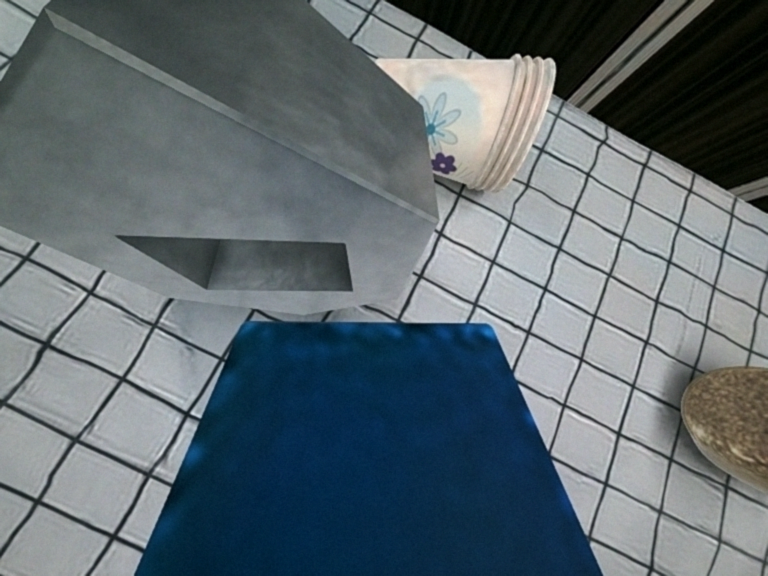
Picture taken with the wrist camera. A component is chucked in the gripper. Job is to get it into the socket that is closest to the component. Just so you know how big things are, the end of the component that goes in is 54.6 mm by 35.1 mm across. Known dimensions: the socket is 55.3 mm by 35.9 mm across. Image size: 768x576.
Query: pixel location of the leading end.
[371, 355]
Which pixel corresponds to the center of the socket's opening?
[265, 270]
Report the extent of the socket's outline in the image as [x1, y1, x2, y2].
[112, 235, 353, 291]
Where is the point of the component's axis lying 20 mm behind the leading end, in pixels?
[374, 444]
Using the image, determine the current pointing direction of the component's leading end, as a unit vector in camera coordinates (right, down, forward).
[-0.06, -0.73, 0.68]
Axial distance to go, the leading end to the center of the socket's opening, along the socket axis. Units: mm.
27.2 mm
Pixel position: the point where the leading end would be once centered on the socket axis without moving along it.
[249, 359]
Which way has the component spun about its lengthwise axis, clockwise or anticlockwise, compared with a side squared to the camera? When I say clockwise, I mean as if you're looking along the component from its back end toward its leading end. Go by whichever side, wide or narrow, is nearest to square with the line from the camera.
Clockwise
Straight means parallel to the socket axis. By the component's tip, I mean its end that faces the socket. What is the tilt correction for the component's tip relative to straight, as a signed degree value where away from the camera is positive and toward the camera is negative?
-21°
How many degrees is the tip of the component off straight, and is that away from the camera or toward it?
21°, away from the camera
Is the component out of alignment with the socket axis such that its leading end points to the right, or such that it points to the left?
Right
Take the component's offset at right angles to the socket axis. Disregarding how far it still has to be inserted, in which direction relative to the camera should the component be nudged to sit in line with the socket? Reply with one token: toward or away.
away
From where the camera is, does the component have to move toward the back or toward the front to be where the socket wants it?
back
